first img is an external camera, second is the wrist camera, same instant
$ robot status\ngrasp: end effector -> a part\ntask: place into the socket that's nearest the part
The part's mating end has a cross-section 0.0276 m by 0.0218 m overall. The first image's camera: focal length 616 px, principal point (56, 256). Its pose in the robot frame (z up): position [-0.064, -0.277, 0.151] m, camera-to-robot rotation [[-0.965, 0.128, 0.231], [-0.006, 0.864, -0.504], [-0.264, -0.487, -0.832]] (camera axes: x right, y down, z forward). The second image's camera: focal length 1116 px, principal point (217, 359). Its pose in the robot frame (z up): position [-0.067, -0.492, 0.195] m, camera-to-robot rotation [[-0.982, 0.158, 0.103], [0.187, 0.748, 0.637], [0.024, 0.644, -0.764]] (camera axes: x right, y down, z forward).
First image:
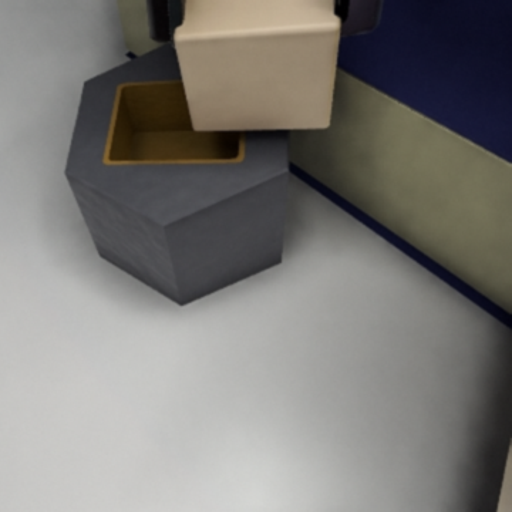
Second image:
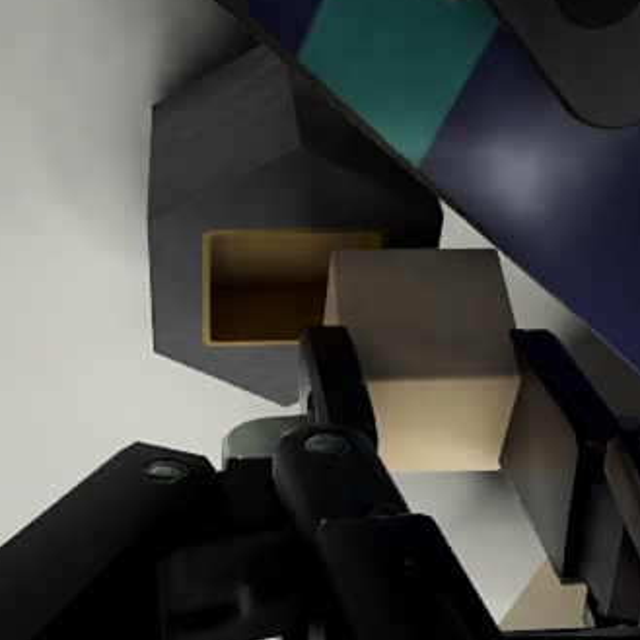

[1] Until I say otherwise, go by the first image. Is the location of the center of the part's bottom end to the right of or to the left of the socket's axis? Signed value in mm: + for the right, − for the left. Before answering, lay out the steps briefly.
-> Leading end at (261, 89), socket at (176, 120)
Gap along the axis ≈ 5.9 mm
Pushed straight in, it lands at (260, 108)
Its miss has a component of 85.4 px to the right
Scale that way ≈ 4.6 px/mm
Offset = 85.4 / 4.6 = 18.6 mm
Answer: 18.6
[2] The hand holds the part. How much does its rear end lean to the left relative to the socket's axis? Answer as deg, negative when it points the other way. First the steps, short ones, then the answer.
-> Leading end at (261, 89)
20 mm back along its center line: (262, 21)
If it were straight, that would be at (262, 13)
The difference has a component of 1.1 px to the left
At about 5.7 px/mm, that's 1.1 / 5.7 = 0.2 mm
Its rear end leans asin(0.2 / 20) = 1° that way, so its leading end points to the right
Answer: 1
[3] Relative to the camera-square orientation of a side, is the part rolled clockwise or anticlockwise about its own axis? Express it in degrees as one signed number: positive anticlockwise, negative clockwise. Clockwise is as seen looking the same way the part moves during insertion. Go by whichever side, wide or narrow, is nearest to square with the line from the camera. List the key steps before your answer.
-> Across its leading end, its midline runs from (197, 92) to (329, 86)
Square to the camera, that would run from (196, 93) to (329, 84)
So it's rolled about 2° clockwise
Answer: -2
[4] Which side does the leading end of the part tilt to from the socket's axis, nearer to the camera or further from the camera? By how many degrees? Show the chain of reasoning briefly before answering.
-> If it were straight, the part would be seen about 44° from end-on
It's seen about 38° from end-on
Its rear end leans 44 - 38 = 6° nearer to the camera, so its leading end points further from the camera
Answer: 6 deg further
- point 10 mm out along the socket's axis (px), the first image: (171, 89)
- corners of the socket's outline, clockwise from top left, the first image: (121, 86), (243, 79), (238, 159), (108, 161)
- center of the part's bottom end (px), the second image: (405, 296)
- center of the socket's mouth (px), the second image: (292, 289)
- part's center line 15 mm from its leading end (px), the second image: (419, 360)
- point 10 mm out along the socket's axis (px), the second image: (297, 325)
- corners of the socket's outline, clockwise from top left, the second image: (208, 234), (381, 232), (369, 339), (209, 342)
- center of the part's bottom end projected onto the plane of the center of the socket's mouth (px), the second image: (400, 275)
